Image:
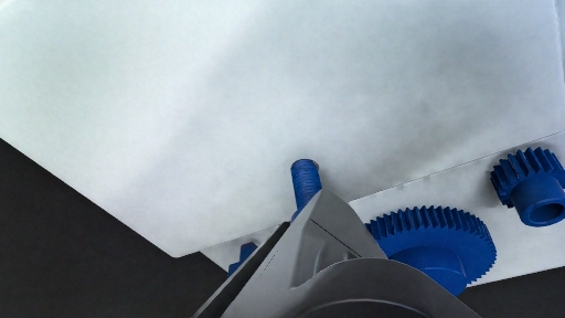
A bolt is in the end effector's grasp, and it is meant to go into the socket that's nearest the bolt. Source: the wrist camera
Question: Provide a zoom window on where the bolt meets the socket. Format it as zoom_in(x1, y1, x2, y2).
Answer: zoom_in(250, 110, 370, 230)
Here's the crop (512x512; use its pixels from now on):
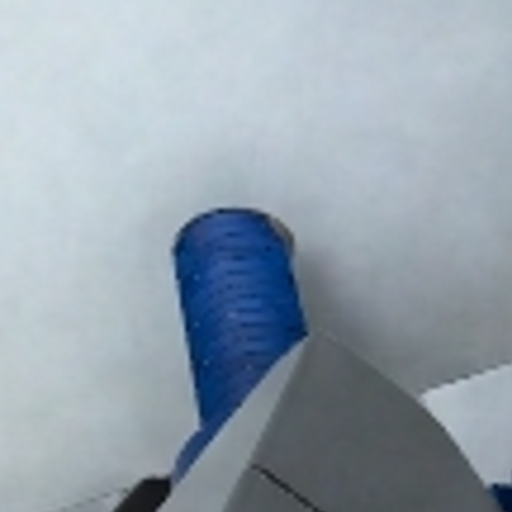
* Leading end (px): [230, 254]
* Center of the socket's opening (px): [233, 251]
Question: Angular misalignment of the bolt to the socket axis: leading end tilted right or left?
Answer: Left
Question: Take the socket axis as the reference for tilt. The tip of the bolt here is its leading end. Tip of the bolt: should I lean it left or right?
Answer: Right.
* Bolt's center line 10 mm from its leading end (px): [248, 351]
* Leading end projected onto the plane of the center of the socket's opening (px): [229, 220]
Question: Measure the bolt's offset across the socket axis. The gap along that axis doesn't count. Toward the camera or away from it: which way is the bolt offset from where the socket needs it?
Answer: Toward
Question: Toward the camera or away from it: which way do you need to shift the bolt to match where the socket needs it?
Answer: Away
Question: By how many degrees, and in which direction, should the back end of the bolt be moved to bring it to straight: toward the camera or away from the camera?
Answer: 5°, away from the camera
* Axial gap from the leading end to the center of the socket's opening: 3.5 mm
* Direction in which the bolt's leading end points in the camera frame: [-0.09, -0.64, 0.76]
